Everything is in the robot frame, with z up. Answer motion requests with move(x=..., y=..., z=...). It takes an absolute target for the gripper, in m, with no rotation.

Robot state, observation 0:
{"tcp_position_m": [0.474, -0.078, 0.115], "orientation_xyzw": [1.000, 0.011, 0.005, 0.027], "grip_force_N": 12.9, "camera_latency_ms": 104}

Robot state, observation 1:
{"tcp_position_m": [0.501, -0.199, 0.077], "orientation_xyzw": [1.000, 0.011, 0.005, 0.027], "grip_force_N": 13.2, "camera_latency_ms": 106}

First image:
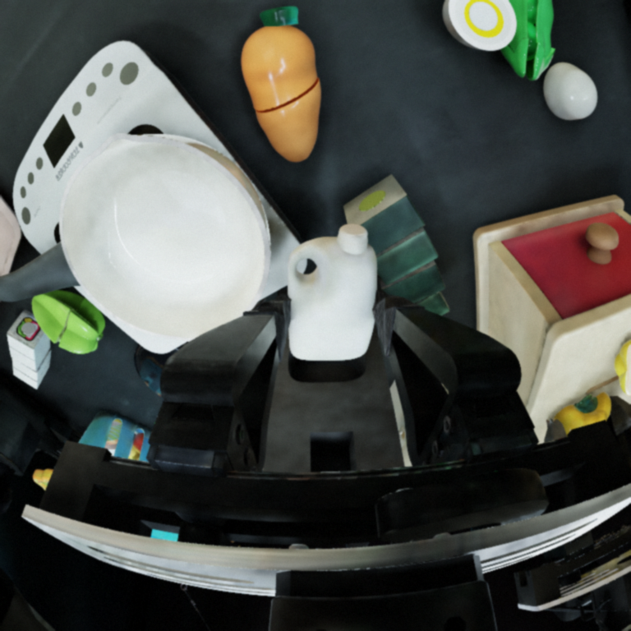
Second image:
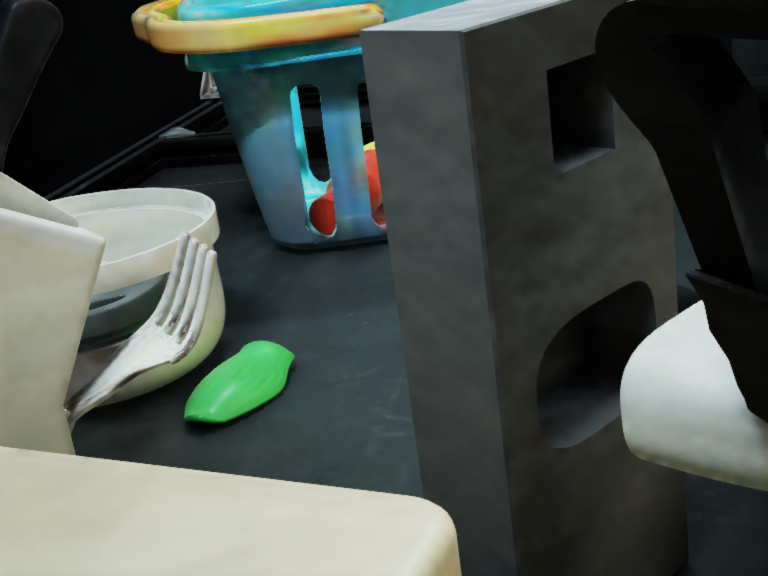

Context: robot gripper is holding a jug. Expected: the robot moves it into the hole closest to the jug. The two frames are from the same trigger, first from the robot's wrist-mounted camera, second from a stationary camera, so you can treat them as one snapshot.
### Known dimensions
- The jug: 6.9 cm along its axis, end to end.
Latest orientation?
[1.000, 0.011, 0.005, 0.027]
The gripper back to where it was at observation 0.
move(x=0.474, y=-0.078, z=0.115)
